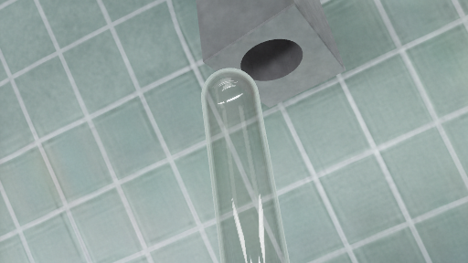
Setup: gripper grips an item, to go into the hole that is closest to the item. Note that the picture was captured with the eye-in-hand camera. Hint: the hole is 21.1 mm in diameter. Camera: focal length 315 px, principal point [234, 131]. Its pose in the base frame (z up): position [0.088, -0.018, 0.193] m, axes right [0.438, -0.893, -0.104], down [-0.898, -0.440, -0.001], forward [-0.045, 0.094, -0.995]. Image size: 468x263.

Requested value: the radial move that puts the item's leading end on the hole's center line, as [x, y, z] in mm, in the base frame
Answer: [9.3, -12.6, -0.8]
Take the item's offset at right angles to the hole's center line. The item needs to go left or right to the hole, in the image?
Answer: Right
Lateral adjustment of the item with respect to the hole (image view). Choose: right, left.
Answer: Right
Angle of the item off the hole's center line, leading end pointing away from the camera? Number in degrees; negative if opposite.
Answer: -9
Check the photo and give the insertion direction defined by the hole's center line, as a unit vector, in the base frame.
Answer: [0.71, 0.55, -0.44]
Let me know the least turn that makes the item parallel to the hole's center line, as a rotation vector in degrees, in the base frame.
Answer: [-5, 8, 1]
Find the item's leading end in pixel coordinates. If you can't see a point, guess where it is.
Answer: [226, 72]
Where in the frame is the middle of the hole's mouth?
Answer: [271, 61]
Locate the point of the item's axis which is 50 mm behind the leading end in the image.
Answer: [249, 224]
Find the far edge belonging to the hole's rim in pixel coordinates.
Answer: [273, 80]
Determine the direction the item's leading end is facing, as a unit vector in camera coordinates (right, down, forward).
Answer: [-0.14, -0.94, 0.31]
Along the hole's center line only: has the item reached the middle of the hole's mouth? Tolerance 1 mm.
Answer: Yes
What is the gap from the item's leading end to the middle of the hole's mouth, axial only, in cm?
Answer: 0.1 cm
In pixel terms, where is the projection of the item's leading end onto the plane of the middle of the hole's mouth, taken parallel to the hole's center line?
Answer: [225, 70]
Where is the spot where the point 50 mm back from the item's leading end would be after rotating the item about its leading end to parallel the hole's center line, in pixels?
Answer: [249, 220]
